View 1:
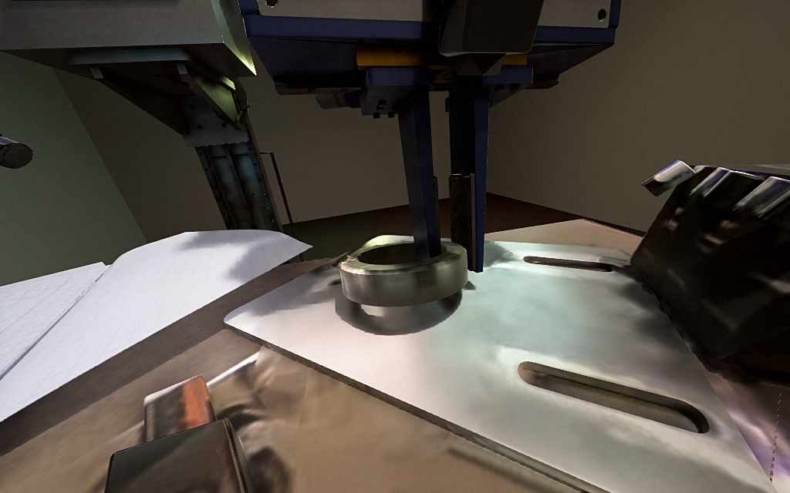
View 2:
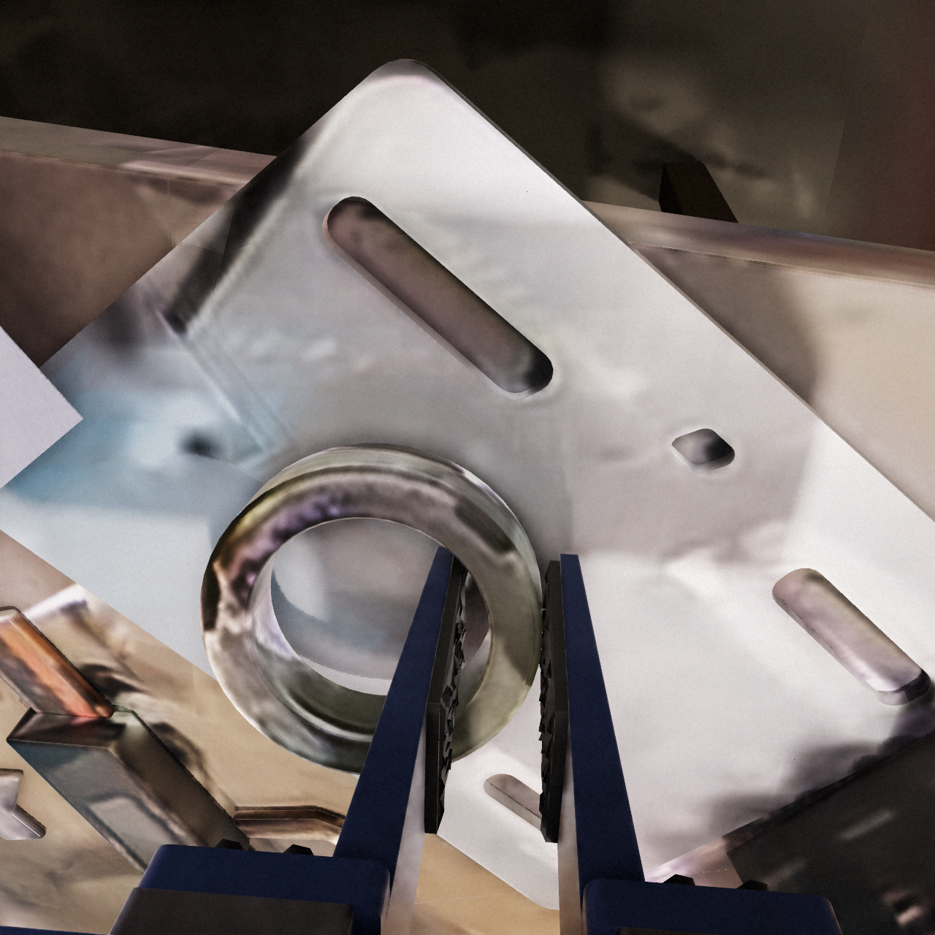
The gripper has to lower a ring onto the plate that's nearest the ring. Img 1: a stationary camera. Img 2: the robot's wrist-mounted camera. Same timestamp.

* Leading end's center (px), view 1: [404, 279]
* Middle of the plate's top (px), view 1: [446, 282]
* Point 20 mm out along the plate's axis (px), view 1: [445, 252]
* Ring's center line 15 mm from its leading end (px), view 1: [401, 253]
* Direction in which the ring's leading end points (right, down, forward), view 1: [0.11, 0.98, 0.19]
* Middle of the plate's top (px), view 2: [503, 579]
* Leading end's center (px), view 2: [381, 597]
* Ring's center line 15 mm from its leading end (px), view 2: [368, 631]
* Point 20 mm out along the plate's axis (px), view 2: [495, 640]
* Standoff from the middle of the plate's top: 8.7 mm
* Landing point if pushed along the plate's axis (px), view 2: [389, 572]
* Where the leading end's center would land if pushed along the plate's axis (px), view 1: [406, 292]

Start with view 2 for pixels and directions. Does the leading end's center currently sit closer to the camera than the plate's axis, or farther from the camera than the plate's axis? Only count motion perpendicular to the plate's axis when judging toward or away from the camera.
Farther

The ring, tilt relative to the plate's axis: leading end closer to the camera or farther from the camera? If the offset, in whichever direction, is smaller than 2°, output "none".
Farther

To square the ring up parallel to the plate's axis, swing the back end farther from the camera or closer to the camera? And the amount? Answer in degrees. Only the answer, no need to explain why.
Farther, 11.7°

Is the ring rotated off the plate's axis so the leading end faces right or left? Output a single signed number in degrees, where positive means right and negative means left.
-0.2

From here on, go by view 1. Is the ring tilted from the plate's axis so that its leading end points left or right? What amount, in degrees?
Right, 1.5°

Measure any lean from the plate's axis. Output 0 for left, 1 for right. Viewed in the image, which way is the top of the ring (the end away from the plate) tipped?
0
